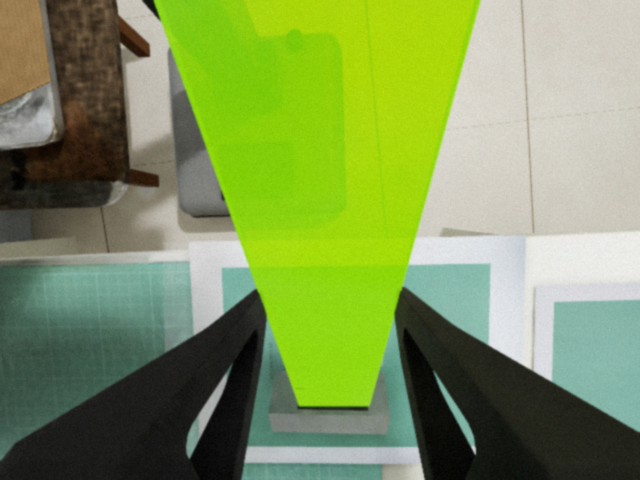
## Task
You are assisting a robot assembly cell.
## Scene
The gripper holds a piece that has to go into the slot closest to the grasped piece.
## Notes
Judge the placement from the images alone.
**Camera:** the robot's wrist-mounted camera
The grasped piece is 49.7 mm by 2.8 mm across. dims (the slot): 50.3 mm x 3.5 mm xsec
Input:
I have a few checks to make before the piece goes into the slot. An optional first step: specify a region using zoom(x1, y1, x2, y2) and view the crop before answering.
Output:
zoom(170, 130, 510, 470)
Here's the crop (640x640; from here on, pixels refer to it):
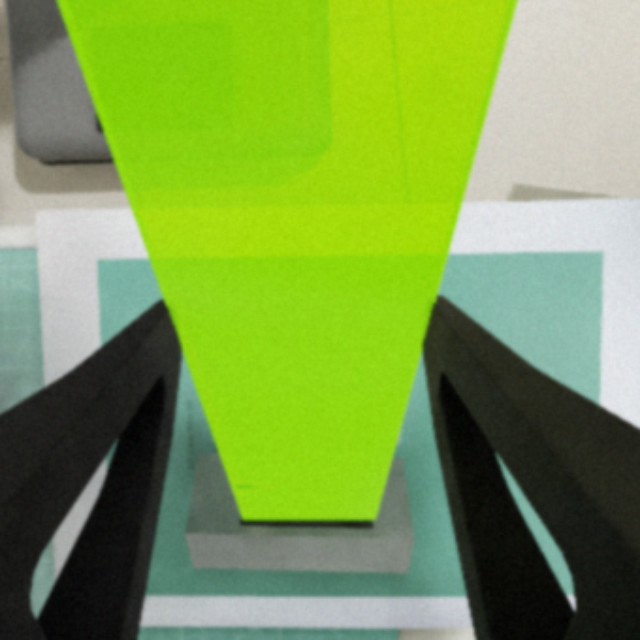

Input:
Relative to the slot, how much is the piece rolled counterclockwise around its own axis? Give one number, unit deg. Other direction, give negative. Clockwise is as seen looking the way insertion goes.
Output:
1

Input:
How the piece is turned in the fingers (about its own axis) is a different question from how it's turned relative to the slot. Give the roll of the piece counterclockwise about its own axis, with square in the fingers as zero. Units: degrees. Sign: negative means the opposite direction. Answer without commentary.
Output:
0

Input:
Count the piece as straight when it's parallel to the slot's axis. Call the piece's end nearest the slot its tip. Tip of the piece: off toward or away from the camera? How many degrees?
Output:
Away, 13°

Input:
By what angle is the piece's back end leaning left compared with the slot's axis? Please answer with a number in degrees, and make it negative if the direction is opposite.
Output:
1

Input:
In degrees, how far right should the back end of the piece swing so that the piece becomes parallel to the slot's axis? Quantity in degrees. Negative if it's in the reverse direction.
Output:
1

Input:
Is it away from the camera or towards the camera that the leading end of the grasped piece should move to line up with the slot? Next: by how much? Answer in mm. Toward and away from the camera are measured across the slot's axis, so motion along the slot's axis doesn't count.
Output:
towards, 1 mm
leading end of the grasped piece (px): (308, 516)
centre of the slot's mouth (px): (306, 522)
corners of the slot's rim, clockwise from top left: (240, 516), (372, 519), (373, 528), (239, 525)
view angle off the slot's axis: 26 degrees
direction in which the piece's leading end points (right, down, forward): [0.05, 0.66, 0.75]
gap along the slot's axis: 3 mm
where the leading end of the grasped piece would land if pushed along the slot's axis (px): (308, 520)
